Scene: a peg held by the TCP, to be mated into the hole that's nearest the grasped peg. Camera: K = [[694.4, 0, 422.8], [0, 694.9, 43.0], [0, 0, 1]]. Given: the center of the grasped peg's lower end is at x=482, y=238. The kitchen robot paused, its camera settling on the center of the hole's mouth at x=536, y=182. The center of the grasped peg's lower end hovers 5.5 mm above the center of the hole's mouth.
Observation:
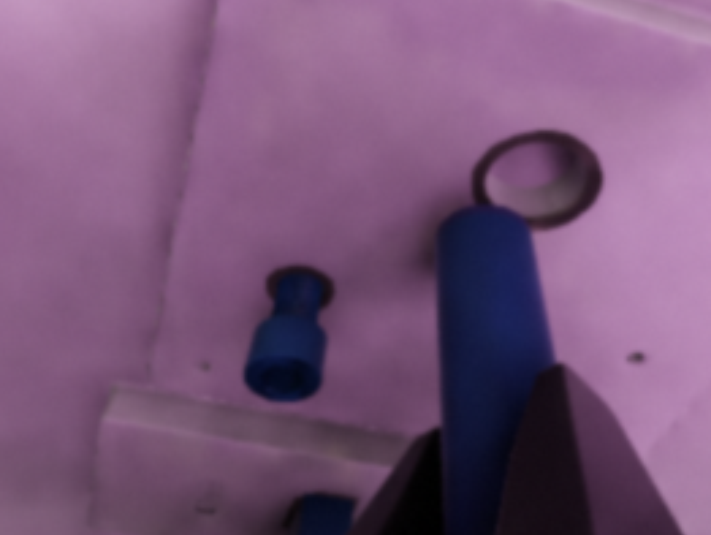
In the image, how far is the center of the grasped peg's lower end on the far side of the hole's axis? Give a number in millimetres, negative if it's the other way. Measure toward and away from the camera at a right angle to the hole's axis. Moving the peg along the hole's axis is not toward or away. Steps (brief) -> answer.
Leading end at x=482, y=238, hole at x=536, y=182
Gap along the axis ≈ 5.5 mm
Pushed straight in, it lands at x=480, y=214
Its miss has a component of 23.7 px away from the camera
Scale that way ≈ 4.39 px/mm
Offset = 23.7 / 4.39 = 5.4 mm
=> 5.4
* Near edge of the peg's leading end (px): x=476, y=202
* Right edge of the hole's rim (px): x=588, y=176
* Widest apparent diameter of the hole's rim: 104 px
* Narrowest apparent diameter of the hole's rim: 77 px
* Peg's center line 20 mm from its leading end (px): x=494, y=345
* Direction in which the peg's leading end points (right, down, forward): [-0.01, -0.51, 0.86]
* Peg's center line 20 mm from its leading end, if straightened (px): x=493, y=345
